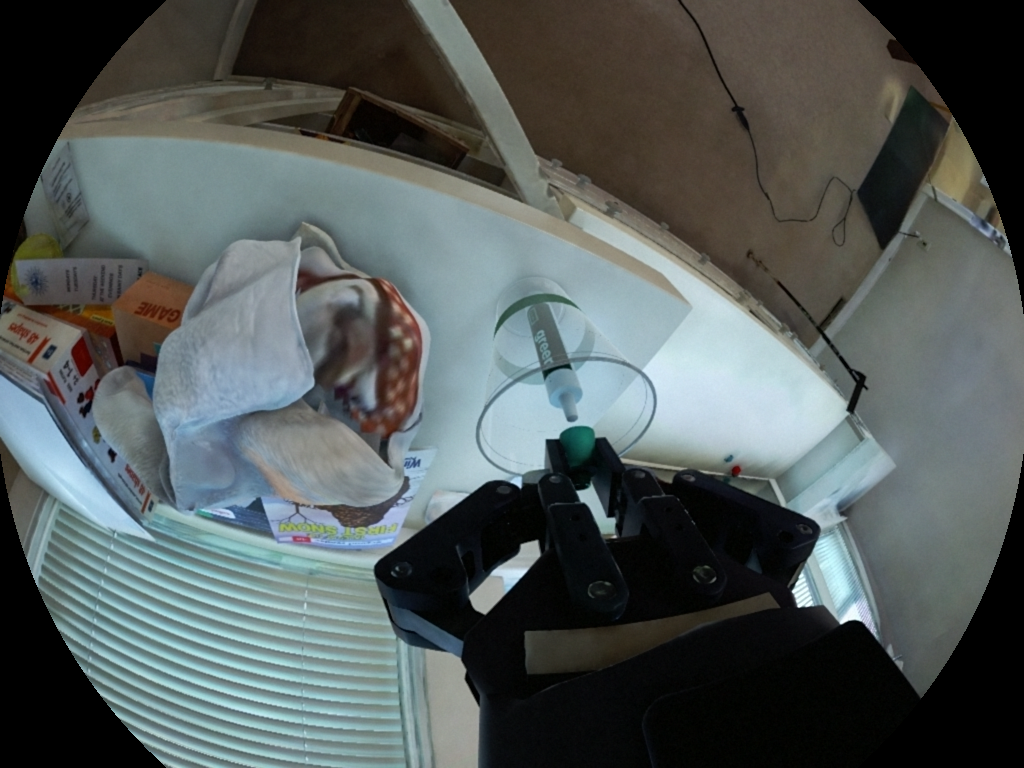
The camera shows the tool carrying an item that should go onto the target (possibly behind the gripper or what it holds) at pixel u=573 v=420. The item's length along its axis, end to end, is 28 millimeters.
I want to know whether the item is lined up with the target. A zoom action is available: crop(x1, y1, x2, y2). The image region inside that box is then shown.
crop(540, 400, 650, 510)
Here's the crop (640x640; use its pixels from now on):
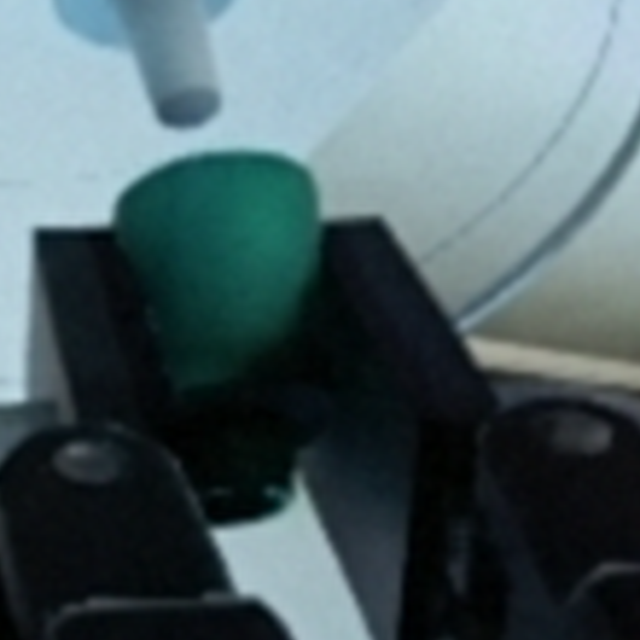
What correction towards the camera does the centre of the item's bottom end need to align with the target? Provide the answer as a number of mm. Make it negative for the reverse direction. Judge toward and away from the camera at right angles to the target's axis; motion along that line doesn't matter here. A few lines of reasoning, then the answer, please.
Leading end at [212, 194], target at [193, 121]
Gap along the axis ≈ 4.6 mm
Pushed straight on, it lands at [199, 152]
Its miss has a component of 31.5 px farther from the camera
Scale that way ≈ 7.14 px/mm
Offset = 31.5 / 7.14 = 4.4 mm
=> 4.4
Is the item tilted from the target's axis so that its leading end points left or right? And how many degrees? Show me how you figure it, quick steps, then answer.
Leading end at [212, 194]
20 mm back along its center line: [226, 419]
If it were straight, that would be at [273, 396]
The difference has a component of 52.0 px left
At about 12.86 px/mm, that's 52.0 / 12.86 = 4.0 mm
Its back end leans asin(4.0 / 20) = 12° that way, so its leading end points right
=> right, 12°
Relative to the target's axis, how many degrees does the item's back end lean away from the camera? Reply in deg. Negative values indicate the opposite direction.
7
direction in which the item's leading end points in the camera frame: [0.03, -0.81, 0.58]
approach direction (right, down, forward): [-0.13, -0.69, 0.71]
